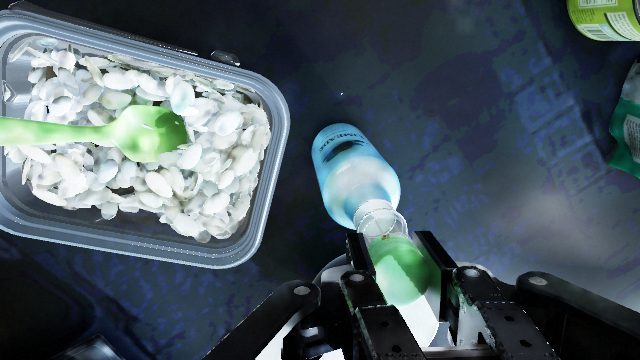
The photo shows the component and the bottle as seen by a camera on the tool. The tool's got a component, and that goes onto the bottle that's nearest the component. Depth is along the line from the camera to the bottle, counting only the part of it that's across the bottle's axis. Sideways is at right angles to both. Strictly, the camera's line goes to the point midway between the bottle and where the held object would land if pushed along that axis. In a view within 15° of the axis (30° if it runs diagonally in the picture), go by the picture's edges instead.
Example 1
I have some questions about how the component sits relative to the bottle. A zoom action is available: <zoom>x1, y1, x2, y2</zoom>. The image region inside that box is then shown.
<zoom>330, 210, 450, 330</zoom>
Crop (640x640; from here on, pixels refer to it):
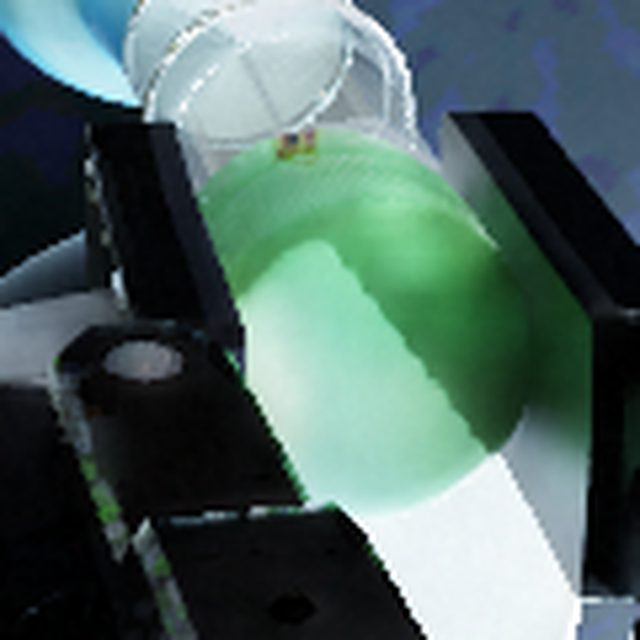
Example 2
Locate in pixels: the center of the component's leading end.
(318, 274)
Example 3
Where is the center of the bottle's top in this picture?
(330, 221)
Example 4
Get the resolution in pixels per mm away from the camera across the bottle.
9.9
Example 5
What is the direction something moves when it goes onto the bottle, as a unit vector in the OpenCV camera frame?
[-0.10, -0.36, 0.93]
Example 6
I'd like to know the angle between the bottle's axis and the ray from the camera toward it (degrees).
36 degrees
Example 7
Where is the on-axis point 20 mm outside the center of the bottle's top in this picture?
(403, 363)
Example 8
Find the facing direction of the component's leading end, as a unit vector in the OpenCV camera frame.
[-0.02, -0.15, 0.99]
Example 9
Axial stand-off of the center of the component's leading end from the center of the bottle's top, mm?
6 mm
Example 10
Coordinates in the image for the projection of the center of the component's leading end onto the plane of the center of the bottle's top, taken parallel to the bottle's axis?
(301, 237)
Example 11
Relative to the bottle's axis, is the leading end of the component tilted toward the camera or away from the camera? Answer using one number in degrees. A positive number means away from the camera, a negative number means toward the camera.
13
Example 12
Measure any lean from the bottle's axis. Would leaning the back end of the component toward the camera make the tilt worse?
Yes
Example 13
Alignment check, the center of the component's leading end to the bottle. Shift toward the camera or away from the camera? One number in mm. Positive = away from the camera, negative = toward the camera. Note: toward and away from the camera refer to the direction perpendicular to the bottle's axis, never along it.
0
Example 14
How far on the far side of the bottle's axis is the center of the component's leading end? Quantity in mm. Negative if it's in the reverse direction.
0
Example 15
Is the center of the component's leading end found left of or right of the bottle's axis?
Left
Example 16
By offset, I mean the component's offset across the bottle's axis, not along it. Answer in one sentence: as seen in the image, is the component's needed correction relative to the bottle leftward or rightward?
Its needed correction is rightward.
